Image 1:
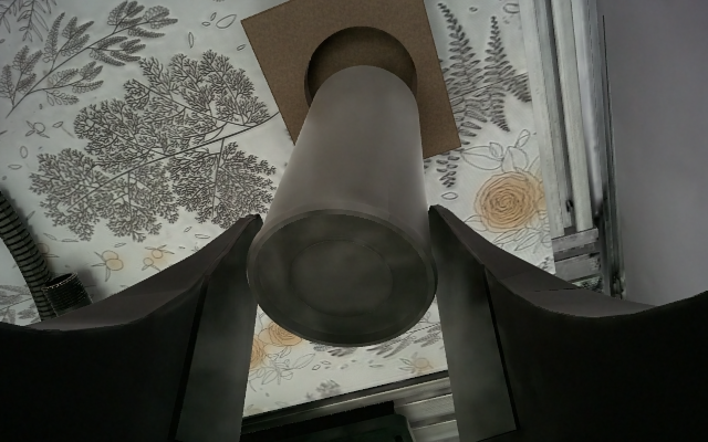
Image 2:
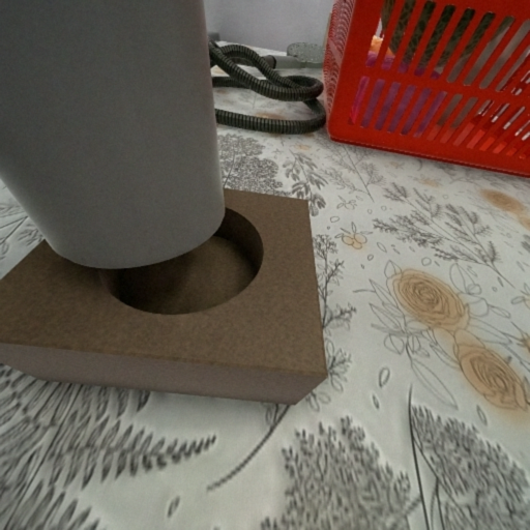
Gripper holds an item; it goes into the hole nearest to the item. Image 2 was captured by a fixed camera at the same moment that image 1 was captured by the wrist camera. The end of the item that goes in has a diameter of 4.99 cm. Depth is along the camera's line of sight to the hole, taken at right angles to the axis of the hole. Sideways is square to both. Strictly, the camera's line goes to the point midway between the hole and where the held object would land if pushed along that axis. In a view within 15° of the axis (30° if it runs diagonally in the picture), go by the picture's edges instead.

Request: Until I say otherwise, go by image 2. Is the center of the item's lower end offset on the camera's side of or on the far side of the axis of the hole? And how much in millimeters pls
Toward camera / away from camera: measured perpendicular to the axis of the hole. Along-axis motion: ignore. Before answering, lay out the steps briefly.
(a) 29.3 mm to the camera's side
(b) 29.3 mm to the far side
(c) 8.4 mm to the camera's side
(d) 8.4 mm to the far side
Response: Leading end at [148, 219], hole at [187, 245]
Gap along the axis ≈ 6.9 mm
Pushed straight in, it lands at [153, 235]
Its miss has a component of 16.4 px away from the camera
Scale that way ≈ 1.96 px/mm
Offset = 16.4 / 1.96 = 8.4 mm
Final answer: d
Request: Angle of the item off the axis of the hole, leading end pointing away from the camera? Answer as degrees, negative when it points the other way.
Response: -9
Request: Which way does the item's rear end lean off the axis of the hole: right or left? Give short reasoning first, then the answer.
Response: Leading end at [148, 219]
30 mm back along its center line: [108, 107]
If it were straight, that would be at [112, 112]
The difference has a component of 4.7 px left
At about 4.93 px/mm, that's 4.7 / 4.93 = 1.0 mm
Its rear end leans asin(1.0 / 30) = 2° that way, so its leading end points right
Final answer: left
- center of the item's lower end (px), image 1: [364, 118]
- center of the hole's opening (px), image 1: [360, 87]
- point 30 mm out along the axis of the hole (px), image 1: [362, 102]
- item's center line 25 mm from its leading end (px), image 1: [361, 141]
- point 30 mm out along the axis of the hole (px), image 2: [170, 157]
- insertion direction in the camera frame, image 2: [-0.12, 0.65, 0.75]
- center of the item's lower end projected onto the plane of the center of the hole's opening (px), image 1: [364, 114]
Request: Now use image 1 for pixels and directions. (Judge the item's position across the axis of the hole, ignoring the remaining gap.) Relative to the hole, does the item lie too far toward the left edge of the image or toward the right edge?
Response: It lies too far toward the right edge.
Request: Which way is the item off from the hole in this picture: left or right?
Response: right
